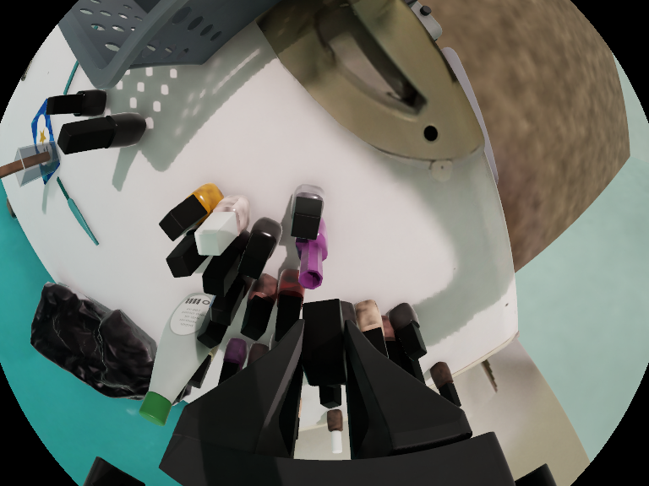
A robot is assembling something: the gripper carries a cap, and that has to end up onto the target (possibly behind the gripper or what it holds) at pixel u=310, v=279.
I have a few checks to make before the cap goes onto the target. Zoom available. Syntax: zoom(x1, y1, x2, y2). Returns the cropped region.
zoom(230, 210, 440, 420)
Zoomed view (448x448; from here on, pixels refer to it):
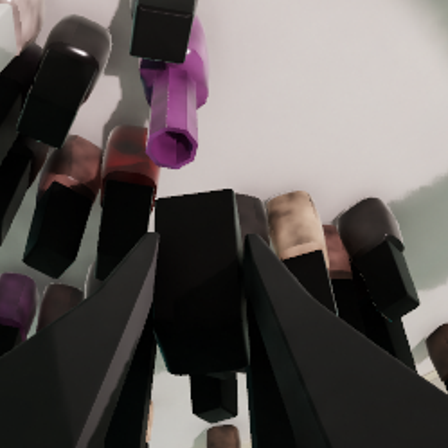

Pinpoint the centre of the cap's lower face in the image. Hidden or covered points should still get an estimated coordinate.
(199, 224)

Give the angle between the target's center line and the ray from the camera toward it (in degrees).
35°

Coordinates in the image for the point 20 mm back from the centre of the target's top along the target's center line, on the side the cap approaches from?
(169, 194)

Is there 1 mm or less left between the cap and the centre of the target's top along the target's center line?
no

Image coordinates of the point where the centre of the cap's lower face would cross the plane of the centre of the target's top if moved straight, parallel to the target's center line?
(197, 165)

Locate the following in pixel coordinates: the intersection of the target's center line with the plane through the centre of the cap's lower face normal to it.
(169, 206)

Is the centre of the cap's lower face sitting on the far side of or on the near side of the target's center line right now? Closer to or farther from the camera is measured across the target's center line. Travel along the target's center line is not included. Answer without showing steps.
far side

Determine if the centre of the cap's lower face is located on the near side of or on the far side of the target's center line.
far side

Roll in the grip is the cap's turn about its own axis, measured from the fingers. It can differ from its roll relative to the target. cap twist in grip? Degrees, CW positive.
-10°

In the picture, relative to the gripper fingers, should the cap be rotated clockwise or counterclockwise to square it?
It should be rotated clockwise.

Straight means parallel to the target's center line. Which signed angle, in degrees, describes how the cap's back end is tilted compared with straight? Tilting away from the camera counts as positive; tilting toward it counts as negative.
-5°

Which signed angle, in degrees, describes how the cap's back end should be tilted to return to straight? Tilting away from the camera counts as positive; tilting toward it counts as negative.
+5°

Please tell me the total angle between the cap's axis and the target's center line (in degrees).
5°
